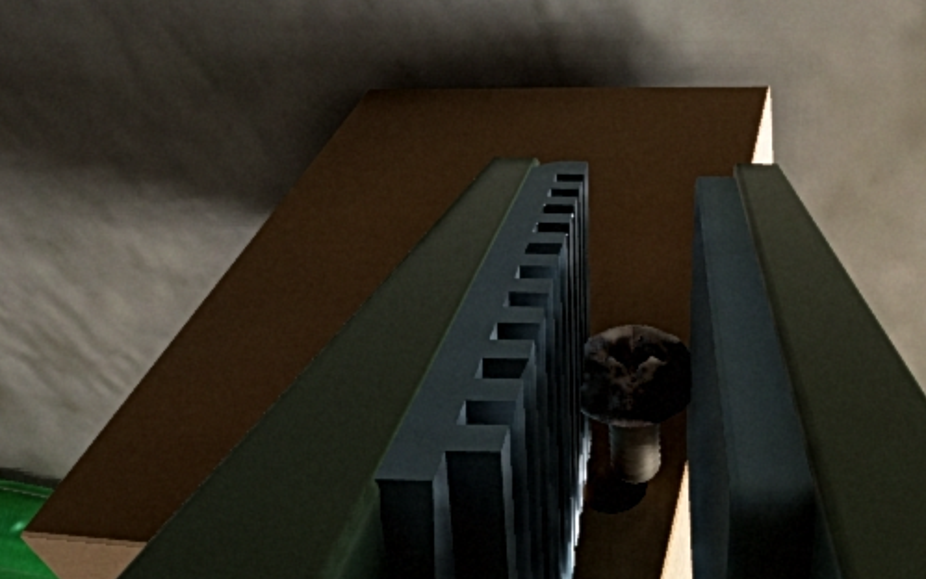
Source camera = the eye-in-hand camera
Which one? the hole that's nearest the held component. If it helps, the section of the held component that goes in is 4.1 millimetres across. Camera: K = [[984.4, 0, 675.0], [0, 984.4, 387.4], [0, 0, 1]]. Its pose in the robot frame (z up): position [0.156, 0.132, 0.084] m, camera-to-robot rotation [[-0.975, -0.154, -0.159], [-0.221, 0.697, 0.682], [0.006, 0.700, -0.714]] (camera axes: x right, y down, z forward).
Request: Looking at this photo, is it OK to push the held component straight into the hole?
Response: No. Swing the held component's tail end 6° left, pivoting on its leading end. Move the held component 2.1 mm left. Then slide it straight in.
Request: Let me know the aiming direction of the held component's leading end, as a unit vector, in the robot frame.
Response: [-0.21, 0.98, -0.01]
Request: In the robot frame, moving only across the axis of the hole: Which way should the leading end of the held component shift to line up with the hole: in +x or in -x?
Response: +x
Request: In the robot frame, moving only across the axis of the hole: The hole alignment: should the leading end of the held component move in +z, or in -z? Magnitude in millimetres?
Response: +z, 0.7 mm
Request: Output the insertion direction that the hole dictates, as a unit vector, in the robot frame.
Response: [-0.32, 0.95, 0.00]
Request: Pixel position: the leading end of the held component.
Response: [635, 466]
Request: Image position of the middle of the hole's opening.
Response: [614, 487]
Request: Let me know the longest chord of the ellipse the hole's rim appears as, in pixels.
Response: 66 px
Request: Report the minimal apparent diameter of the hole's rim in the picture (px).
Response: 49 px
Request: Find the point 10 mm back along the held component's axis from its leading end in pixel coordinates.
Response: [632, 384]
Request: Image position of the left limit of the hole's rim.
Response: [582, 494]
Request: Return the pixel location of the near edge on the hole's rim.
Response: [619, 512]
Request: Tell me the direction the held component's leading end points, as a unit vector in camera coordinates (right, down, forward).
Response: [-0.01, 0.70, 0.71]
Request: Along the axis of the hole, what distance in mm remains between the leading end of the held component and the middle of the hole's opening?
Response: 1.8 mm
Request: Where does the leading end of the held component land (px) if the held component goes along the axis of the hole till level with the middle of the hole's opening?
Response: [638, 479]
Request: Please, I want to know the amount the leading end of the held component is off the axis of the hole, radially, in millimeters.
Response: 2.2 mm
